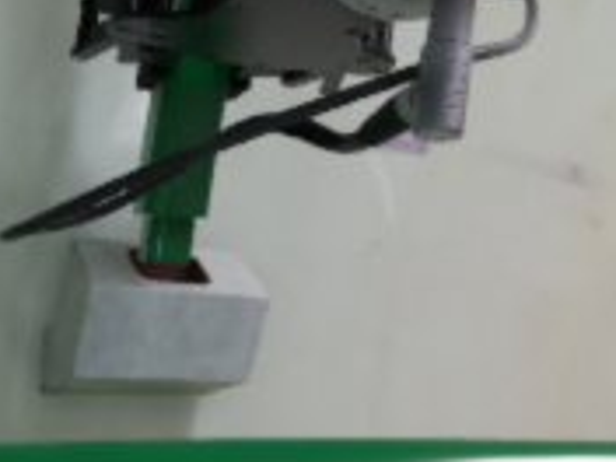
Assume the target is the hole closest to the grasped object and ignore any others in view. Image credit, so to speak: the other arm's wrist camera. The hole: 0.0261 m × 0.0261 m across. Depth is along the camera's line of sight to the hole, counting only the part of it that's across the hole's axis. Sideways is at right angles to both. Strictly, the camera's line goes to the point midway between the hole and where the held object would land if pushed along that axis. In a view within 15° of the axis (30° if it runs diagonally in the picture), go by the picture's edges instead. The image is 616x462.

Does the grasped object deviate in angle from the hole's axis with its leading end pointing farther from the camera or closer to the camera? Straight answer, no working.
Closer
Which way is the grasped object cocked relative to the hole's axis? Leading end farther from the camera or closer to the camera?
Closer
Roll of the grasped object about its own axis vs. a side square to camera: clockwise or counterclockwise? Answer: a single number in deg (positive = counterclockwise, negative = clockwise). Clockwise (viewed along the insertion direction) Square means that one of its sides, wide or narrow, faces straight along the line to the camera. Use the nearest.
16
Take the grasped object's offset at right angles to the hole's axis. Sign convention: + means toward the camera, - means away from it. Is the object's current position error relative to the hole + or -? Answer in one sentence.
The error is +.
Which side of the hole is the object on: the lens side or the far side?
the lens side
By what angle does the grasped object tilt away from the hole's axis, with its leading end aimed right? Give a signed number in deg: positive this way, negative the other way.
9
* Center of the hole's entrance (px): (168, 266)
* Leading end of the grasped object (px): (163, 261)
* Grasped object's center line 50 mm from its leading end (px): (187, 101)
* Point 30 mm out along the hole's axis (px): (193, 178)
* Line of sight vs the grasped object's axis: 89°
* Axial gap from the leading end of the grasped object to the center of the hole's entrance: 5.2 mm
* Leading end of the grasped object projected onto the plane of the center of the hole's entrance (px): (159, 277)
